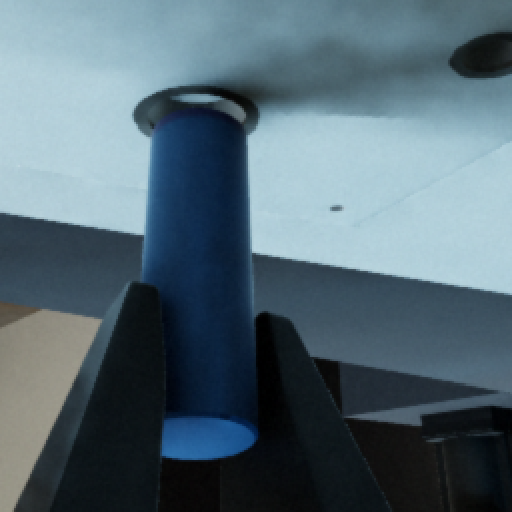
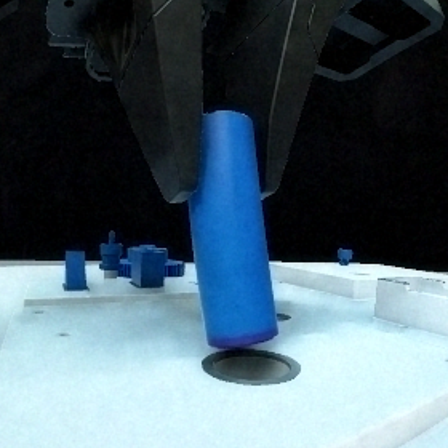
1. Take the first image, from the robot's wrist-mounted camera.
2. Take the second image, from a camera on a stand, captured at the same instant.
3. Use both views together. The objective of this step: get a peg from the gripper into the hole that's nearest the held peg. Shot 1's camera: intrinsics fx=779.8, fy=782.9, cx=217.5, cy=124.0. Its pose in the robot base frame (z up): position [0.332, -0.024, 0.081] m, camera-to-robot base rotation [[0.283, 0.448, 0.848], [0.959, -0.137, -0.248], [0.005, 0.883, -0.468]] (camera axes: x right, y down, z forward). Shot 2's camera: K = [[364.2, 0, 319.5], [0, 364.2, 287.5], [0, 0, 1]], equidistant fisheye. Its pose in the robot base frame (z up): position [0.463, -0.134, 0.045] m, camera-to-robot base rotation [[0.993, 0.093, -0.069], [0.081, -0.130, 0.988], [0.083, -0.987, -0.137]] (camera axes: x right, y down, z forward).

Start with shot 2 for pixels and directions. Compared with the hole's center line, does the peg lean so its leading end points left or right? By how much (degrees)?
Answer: 11 deg right
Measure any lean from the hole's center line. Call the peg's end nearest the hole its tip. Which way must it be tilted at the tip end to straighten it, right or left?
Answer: left
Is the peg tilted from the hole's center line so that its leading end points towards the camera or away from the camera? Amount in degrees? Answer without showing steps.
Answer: 7 deg towards
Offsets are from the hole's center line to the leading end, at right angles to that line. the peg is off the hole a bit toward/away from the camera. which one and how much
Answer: away, 2 mm
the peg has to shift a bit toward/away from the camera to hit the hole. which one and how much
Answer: toward, 2 mm
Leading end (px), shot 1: x=199, y=138
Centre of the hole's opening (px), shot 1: x=196, y=119
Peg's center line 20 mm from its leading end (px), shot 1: x=197, y=240
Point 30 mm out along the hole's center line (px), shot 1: x=195, y=290
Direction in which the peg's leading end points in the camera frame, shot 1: [0.00, -0.75, 0.66]
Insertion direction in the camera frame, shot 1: [-0.01, -0.88, 0.47]
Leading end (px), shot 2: x=243, y=340
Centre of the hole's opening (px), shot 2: x=251, y=365
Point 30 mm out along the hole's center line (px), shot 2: x=259, y=225
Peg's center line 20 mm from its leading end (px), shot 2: x=230, y=249
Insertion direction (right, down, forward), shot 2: [-0.08, 0.99, 0.14]
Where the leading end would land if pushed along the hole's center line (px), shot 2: x=242, y=361
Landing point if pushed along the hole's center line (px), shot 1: x=199, y=111
